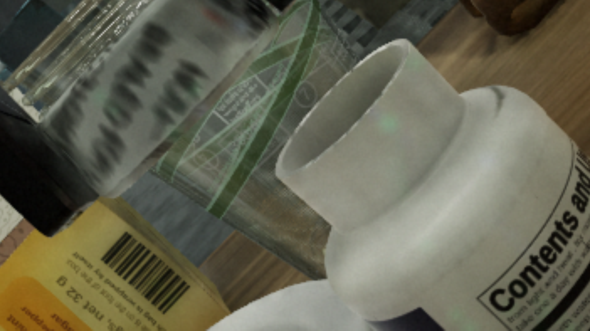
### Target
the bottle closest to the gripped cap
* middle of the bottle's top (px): x=340, y=106
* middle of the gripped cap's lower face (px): x=197, y=113
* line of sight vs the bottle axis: 77°
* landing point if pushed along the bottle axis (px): x=276, y=187
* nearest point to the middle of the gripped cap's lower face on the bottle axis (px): x=265, y=33
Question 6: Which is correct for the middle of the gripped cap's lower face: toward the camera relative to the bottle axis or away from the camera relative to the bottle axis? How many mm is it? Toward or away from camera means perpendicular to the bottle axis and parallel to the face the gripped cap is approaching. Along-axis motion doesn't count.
6.2 mm toward
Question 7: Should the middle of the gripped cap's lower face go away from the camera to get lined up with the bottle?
yes
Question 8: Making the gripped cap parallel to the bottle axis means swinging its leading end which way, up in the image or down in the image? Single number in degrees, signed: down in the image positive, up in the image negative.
-1
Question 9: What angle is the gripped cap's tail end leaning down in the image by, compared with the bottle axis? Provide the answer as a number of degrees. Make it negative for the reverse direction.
-1
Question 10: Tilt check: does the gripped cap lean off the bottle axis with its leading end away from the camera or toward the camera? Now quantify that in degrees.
5° toward
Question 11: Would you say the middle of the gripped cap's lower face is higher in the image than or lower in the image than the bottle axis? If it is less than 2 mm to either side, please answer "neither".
lower
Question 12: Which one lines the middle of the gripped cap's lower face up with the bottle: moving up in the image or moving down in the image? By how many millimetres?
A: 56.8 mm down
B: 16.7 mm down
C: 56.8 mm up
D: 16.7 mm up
D
